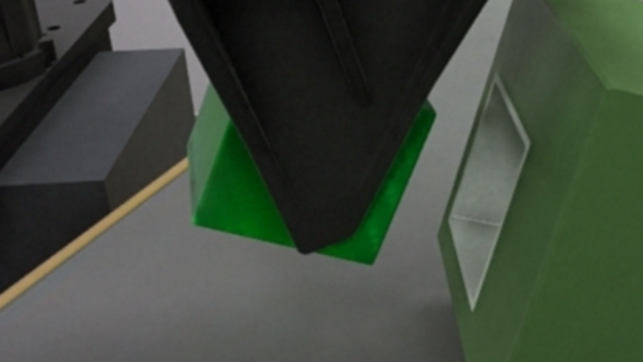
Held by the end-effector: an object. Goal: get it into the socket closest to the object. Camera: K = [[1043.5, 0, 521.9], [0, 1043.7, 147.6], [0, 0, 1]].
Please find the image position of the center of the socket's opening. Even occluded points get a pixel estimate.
[484, 185]
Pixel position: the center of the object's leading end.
[387, 154]
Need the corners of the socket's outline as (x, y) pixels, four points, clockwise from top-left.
[495, 80], [525, 147], [473, 301], [451, 217]
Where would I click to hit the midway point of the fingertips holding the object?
[316, 194]
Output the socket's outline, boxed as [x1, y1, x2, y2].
[451, 80, 525, 301]
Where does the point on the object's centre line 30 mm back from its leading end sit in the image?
[258, 118]
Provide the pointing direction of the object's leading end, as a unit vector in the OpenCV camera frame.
[0.87, 0.26, 0.43]
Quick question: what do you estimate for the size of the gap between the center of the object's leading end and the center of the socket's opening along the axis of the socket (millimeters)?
23.3 mm
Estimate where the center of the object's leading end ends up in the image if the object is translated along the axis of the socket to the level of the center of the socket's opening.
[484, 175]
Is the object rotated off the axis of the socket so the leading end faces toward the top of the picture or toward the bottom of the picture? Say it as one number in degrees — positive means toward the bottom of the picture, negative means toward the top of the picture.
+3
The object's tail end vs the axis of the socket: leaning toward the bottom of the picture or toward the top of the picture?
up
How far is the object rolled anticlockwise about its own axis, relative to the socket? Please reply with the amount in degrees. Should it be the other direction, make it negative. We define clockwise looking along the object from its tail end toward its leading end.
+2
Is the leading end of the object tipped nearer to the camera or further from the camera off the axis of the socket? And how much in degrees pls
further, 9 degrees
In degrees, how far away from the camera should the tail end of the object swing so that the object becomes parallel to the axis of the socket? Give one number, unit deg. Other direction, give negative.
+9
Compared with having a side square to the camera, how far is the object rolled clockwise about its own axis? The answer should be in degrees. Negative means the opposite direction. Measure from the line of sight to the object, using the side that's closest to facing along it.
+20
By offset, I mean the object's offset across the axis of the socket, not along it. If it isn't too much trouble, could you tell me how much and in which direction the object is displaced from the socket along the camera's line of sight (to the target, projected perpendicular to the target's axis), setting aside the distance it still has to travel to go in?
2.6 mm away from the camera
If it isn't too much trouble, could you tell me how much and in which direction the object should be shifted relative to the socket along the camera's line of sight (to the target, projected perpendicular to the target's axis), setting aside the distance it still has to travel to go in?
2.6 mm toward the camera
